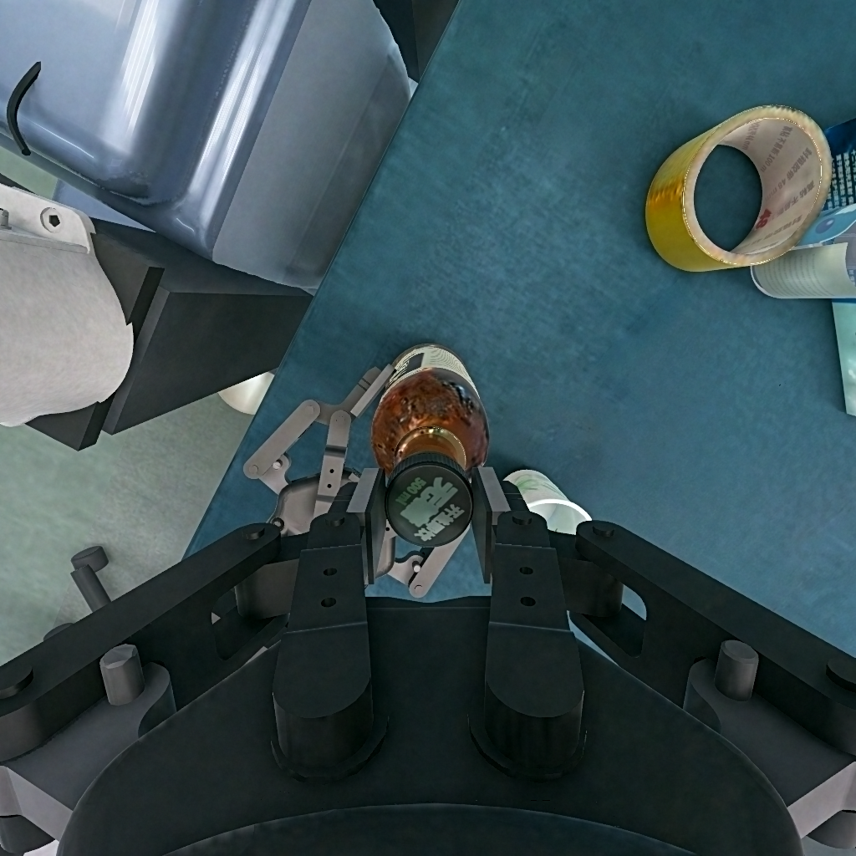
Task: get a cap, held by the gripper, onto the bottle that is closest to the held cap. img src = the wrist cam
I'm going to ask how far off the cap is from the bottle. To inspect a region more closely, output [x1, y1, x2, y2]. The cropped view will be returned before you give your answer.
[350, 400, 490, 540]
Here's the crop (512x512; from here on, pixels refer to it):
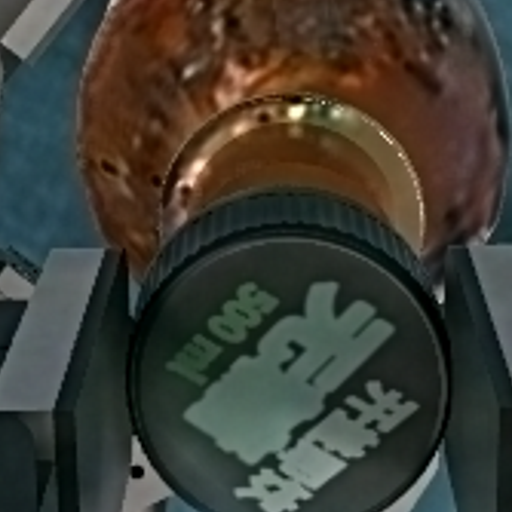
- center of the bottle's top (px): [291, 266]
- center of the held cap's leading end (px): [286, 333]
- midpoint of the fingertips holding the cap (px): [287, 370]
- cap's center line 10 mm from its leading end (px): [286, 364]
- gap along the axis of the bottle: 24.8 mm
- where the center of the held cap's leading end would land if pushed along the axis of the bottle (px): [293, 246]
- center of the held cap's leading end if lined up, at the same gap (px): [284, 356]
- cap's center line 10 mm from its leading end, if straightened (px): [283, 376]

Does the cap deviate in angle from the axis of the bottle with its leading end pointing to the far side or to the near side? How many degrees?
7° to the far side

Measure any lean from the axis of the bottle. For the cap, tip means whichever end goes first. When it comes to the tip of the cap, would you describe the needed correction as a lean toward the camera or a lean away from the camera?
Toward

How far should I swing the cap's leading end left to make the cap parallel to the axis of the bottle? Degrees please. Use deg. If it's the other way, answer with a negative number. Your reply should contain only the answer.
-1

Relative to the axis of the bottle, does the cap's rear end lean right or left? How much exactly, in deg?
1° right

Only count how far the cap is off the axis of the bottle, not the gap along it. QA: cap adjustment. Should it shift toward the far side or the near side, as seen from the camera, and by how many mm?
Far side, 2.5 mm
